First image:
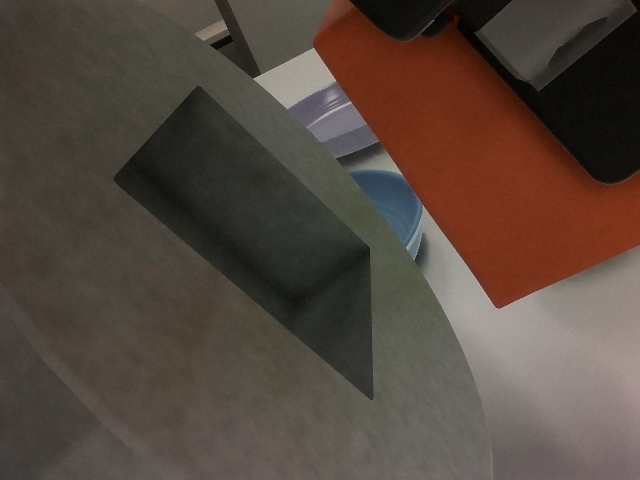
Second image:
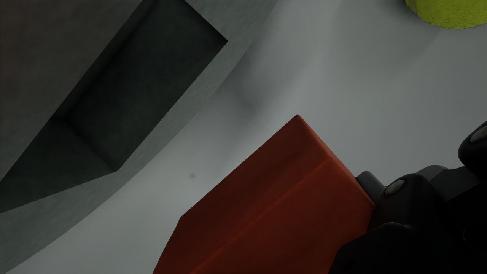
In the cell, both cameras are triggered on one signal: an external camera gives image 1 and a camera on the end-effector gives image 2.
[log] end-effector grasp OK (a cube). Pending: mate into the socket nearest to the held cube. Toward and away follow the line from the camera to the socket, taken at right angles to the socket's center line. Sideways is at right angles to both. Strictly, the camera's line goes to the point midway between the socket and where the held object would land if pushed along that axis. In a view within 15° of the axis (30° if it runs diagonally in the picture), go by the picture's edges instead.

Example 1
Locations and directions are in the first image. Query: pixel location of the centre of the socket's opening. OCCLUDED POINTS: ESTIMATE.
(274, 222)
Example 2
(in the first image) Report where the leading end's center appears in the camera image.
(412, 125)
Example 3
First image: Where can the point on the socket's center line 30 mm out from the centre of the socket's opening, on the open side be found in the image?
(369, 136)
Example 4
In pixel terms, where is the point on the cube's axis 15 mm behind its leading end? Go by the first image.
(475, 87)
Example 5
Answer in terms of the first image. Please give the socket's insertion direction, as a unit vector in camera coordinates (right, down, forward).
[-0.71, 0.61, 0.36]
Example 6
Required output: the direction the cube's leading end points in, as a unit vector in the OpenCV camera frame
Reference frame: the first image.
[-0.80, 0.45, 0.39]
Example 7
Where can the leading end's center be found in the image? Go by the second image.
(229, 196)
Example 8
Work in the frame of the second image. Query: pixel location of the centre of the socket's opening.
(131, 109)
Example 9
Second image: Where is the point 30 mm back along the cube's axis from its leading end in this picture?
(296, 265)
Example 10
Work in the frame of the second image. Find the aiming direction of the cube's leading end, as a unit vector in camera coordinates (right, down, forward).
[-0.68, -0.72, -0.12]
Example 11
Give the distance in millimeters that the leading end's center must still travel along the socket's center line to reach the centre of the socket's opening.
38.4 mm
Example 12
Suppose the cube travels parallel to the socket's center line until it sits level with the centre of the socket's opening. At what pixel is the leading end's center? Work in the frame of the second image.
(137, 109)
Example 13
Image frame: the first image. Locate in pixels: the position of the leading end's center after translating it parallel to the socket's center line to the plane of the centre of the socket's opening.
(288, 235)
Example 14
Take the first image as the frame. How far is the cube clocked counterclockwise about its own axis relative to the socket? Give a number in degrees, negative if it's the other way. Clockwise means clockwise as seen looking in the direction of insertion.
1
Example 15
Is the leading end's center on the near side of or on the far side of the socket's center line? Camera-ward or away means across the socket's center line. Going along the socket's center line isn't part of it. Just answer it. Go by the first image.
far side
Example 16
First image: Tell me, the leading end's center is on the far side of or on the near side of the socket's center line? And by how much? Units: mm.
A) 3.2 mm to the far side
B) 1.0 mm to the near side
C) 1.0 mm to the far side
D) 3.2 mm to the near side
C
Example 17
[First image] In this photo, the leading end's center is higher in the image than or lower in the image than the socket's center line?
lower
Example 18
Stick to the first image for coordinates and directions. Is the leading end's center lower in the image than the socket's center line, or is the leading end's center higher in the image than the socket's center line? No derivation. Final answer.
lower
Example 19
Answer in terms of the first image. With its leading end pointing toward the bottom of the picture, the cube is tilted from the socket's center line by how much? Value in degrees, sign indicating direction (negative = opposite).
-10
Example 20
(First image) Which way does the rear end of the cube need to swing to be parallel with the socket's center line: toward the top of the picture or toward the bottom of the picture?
up
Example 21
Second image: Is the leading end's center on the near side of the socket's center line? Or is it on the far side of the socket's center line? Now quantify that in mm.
far side, 4.3 mm
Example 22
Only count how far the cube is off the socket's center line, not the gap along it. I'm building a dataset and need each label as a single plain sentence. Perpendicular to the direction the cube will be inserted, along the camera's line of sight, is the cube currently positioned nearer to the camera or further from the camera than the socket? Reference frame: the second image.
It is positioned further from the camera.
